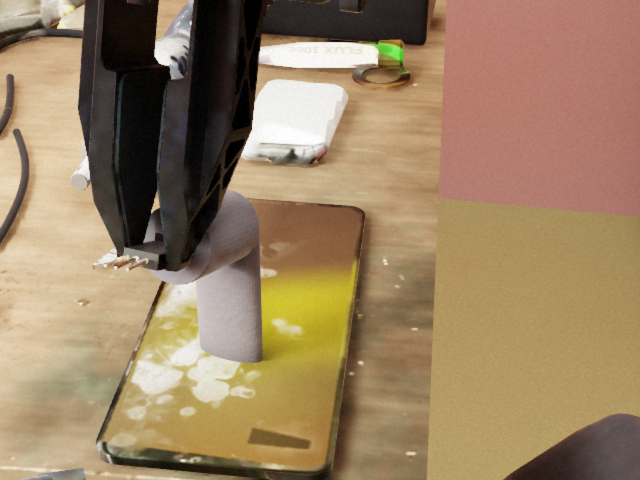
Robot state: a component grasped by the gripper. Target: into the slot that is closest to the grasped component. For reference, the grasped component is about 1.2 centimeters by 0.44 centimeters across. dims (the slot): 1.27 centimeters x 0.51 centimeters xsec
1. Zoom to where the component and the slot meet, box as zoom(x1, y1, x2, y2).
zoom(80, 190, 220, 330)
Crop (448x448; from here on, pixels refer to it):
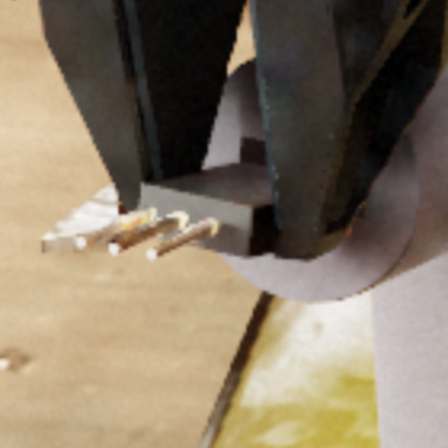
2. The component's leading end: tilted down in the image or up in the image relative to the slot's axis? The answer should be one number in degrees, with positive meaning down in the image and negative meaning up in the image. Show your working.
Leading end at (296, 197)
30 mm back along its center line: (122, 242)
If it were straight, that would be at (128, 265)
The difference has a component of 23.5 px up in the image
At about 12.47 px/mm, that's 23.5 / 12.47 = 1.9 mm
Its back end leans asin(1.9 / 30) = 4° that way, so its leading end points down in the image
Answer: +4
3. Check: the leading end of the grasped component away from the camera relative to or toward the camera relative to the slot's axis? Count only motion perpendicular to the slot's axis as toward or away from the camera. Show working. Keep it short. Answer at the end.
Leading end at (296, 197), slot at (302, 177)
Gap along the axis ≈ 1.2 mm
Pushed straight in, it lands at (302, 195)
Its miss has a component of 7.1 px away from the camera
Scale that way ≈ 10.02 px/mm
Offset = 7.1 / 10.02 = 0.7 mm
Answer: Away
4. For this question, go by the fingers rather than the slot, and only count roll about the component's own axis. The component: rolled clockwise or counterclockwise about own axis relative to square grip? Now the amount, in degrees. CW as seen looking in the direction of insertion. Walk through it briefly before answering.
Across its leading end, its midline runs from (293, 222) to (299, 173)
Square in the fingers, that would run from (293, 222) to (299, 173)
So it's rolled about 0°
Answer: 0 degrees
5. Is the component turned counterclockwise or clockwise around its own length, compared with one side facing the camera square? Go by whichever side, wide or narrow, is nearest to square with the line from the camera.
Clockwise
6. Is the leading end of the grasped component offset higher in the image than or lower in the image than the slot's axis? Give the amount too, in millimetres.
Lower, 1.4 mm
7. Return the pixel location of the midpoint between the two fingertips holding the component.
(233, 244)
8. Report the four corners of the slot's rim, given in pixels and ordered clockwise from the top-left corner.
(241, 136), (370, 163), (364, 219), (235, 191)
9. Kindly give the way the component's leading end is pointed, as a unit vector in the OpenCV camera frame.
[0.34, -0.11, 0.93]
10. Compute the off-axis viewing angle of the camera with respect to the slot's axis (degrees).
28 degrees
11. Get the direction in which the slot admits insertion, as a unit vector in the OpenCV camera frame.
[0.32, -0.17, 0.93]
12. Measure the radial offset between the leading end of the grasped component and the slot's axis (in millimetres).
1.6 mm
